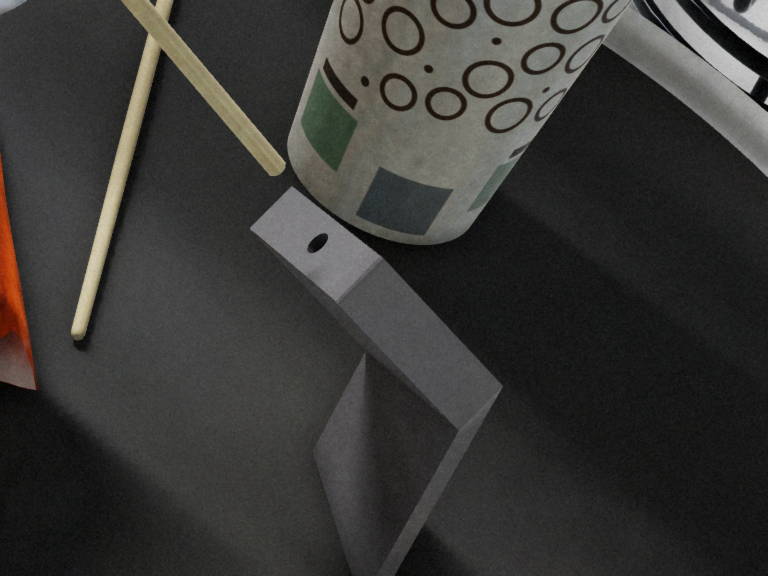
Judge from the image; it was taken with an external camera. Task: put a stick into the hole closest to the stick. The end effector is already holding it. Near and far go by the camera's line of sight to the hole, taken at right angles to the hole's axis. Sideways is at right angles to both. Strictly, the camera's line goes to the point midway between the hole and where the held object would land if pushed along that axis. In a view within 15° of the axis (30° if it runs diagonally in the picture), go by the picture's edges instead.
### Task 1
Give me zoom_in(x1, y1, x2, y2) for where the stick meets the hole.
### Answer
zoom_in(180, 50, 390, 260)
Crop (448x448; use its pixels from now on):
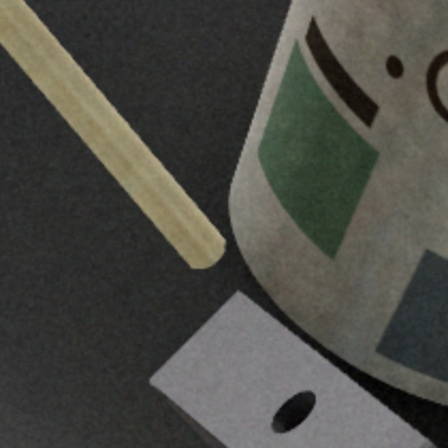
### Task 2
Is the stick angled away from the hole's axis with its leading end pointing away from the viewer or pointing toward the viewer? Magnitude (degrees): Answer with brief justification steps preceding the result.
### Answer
If it were straight, the stick would be seen about 63° from end-on
It's seen about 61° from end-on
Its rear end leans 63 - 61 = 2° toward the viewer, so its leading end points away from the viewer
Final answer: Away, 2°
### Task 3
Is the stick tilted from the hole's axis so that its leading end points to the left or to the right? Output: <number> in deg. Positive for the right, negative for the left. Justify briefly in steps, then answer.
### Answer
Leading end at (210, 256)
30 mm back along its center line: (50, 67)
If it were straight, that would be at (37, 72)
The difference has a component of 13.0 px to the right
At about 9.41 px/mm, that's 13.0 / 9.41 = 1.4 mm
Its rear end leans asin(1.4 / 30) = 3° that way, so its leading end points to the left
Final answer: -3
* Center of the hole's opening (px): (293, 412)
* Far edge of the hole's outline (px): (284, 402)
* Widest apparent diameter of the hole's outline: 56 px
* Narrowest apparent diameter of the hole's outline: 26 px
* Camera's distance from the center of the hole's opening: 71.9 cm
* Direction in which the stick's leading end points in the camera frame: [0.55, 0.65, 0.53]
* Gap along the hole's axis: 21.1 mm
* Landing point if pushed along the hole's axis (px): (327, 380)
